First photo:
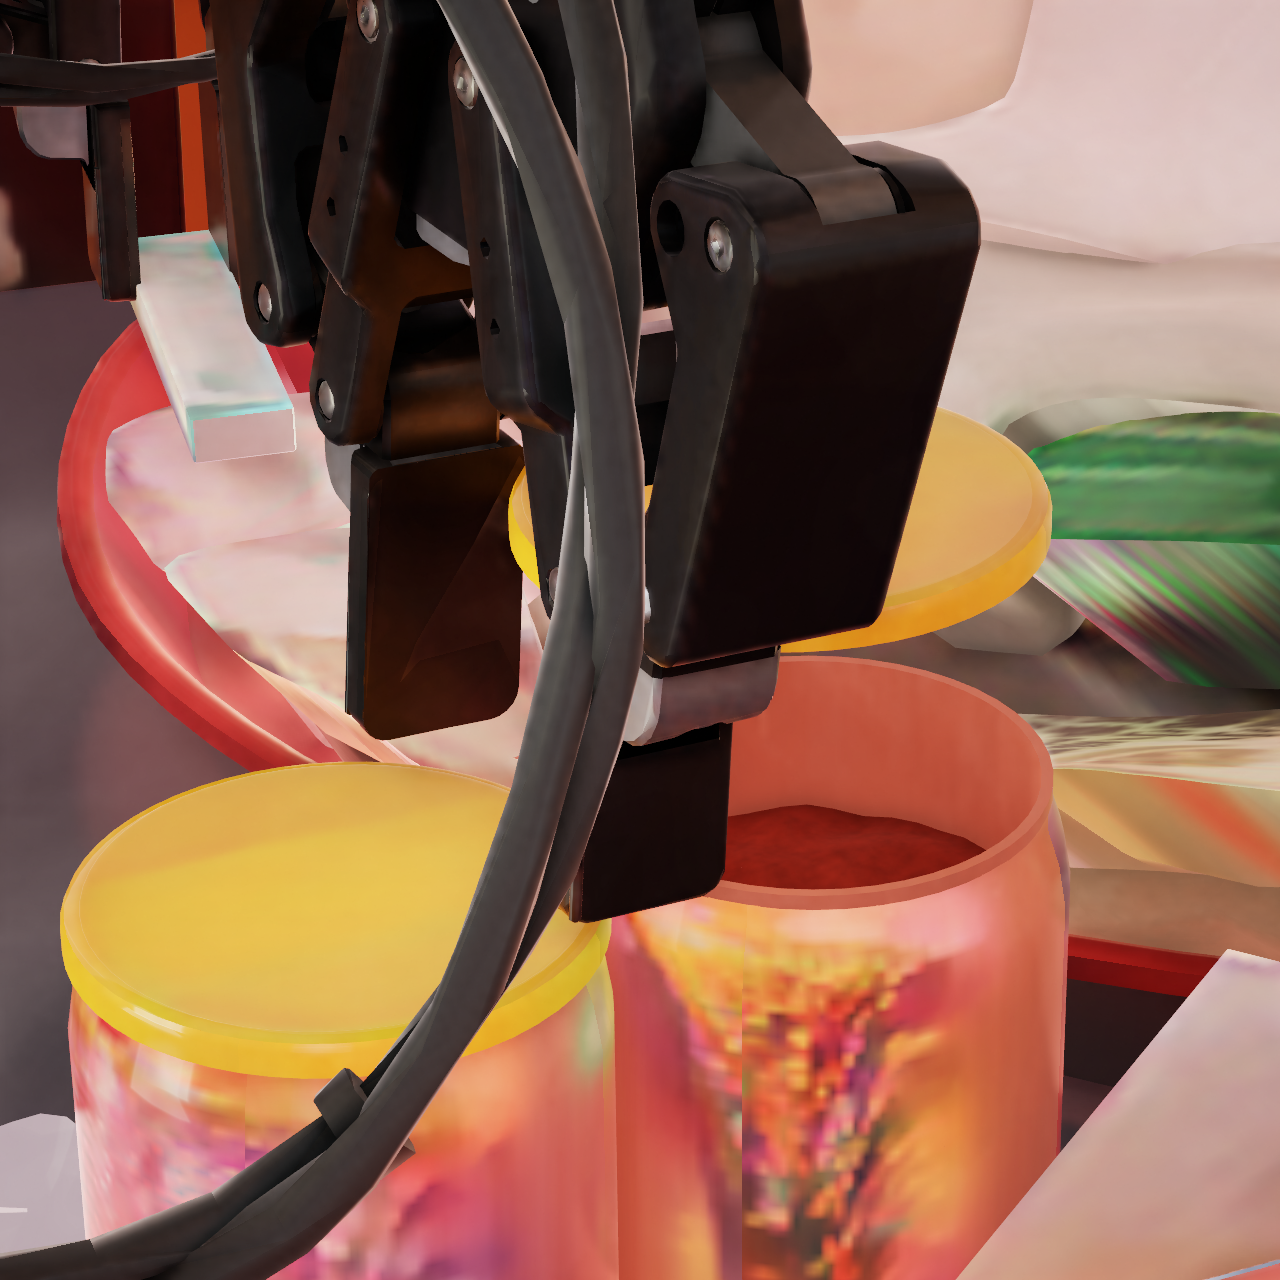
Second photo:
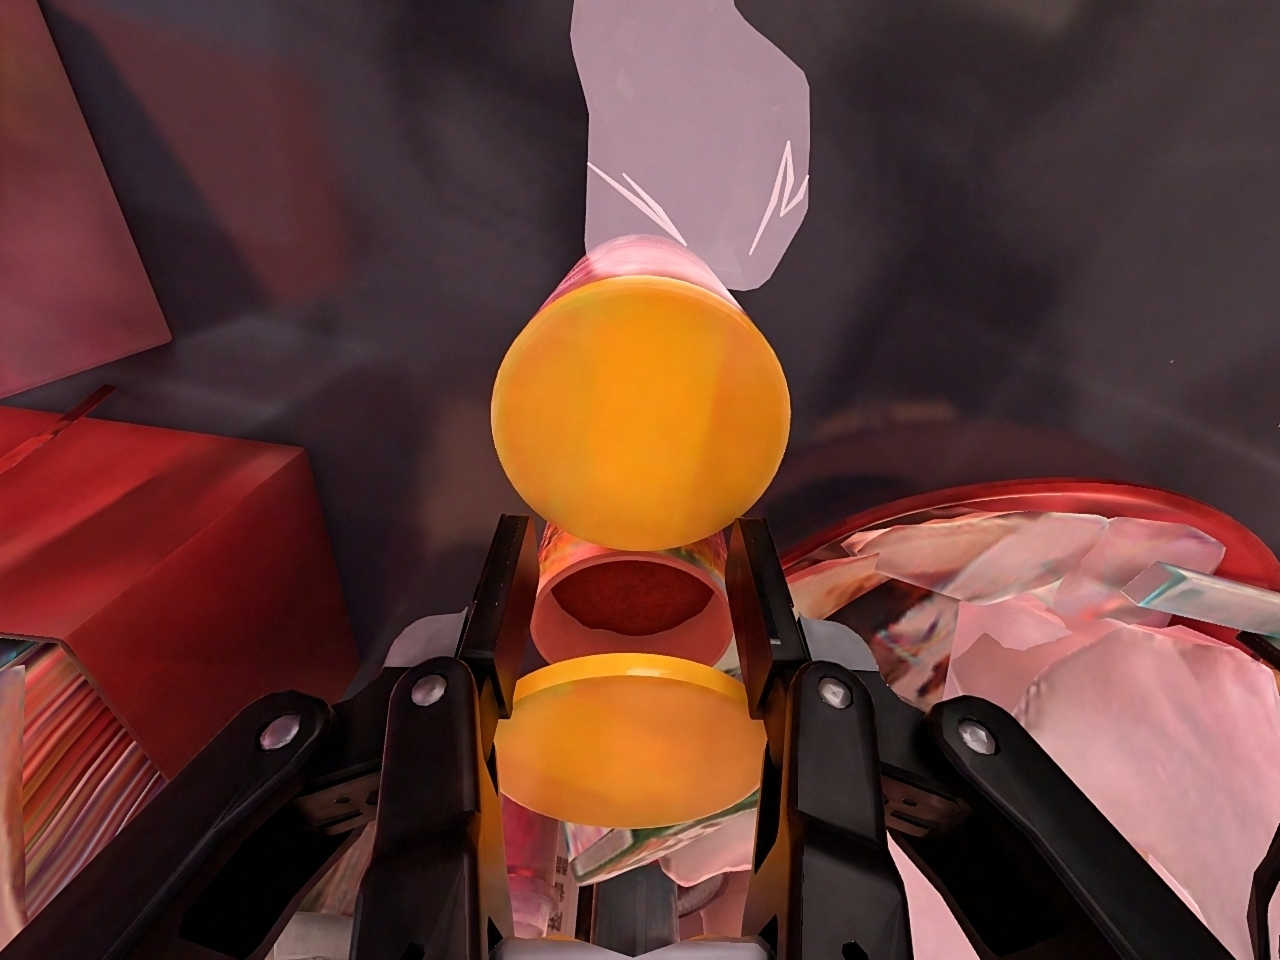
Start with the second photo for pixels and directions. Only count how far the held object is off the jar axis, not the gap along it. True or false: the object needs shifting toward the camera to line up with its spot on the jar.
False
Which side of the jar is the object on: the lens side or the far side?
the lens side
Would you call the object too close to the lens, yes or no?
Yes
